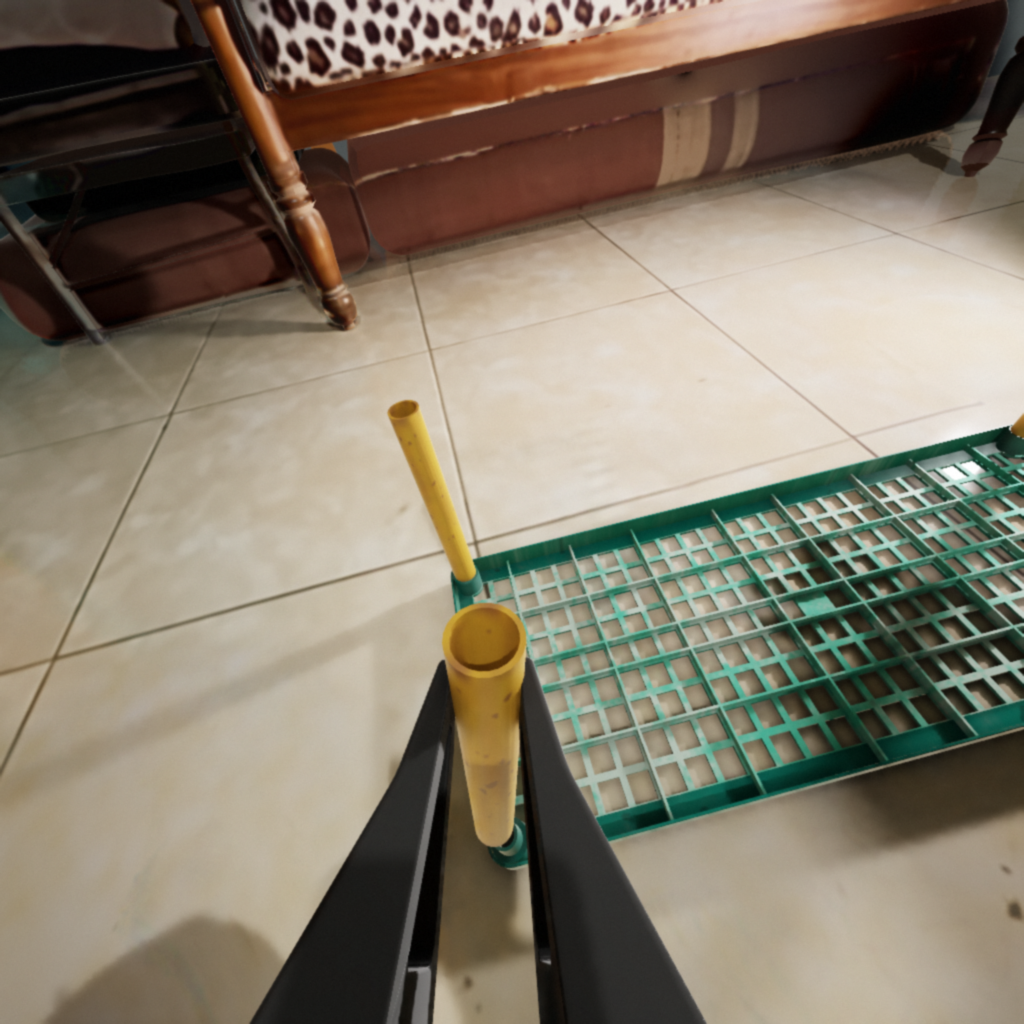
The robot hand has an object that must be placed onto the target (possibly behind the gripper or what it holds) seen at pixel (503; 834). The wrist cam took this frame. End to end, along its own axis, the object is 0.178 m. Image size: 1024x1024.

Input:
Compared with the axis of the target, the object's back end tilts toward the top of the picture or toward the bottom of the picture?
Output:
Up
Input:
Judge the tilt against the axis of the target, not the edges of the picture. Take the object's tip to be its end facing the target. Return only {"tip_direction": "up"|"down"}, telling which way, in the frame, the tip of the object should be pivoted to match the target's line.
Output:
{"tip_direction": "up"}
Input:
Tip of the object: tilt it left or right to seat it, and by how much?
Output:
Right by 9°
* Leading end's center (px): (494, 823)
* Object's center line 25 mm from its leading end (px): (493, 810)
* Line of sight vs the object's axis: 12°
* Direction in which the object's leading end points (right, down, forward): [-0.01, 0.72, 0.69]
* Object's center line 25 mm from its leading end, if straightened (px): (485, 815)
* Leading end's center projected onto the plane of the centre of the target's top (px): (504, 832)
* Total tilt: 10°
